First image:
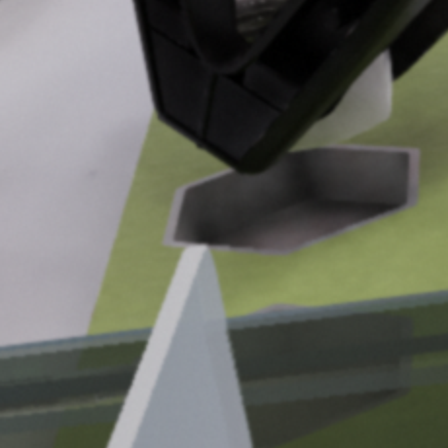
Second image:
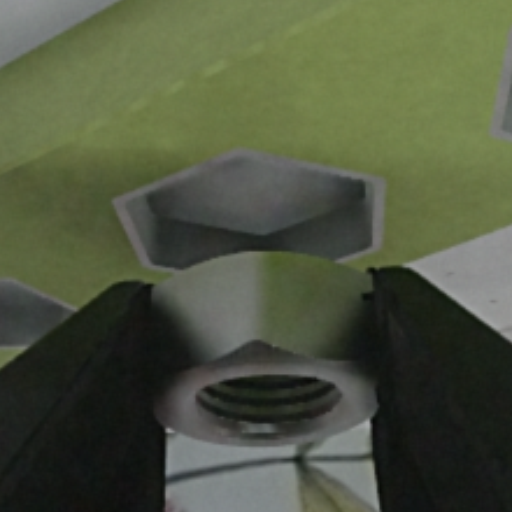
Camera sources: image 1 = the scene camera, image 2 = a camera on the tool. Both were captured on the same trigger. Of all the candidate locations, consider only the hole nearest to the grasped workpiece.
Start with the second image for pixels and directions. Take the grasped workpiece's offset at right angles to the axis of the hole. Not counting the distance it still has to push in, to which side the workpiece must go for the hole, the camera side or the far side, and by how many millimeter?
To the far side, 3 mm.

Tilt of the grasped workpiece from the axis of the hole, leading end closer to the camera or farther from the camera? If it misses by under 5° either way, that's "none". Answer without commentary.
farther

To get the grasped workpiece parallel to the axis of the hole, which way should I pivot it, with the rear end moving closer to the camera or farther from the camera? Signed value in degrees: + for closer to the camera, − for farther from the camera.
-7
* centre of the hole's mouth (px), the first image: [292, 196]
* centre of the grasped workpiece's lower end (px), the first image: [291, 111]
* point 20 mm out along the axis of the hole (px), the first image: [258, 42]
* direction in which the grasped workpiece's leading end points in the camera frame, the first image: [0.15, 0.90, 0.40]
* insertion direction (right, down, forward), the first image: [0.24, 0.91, 0.33]
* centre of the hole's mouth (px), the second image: [255, 227]
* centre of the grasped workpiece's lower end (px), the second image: [262, 307]
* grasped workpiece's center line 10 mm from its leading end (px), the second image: [266, 391]
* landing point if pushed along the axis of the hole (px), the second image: [257, 215]
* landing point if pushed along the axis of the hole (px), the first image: [310, 199]
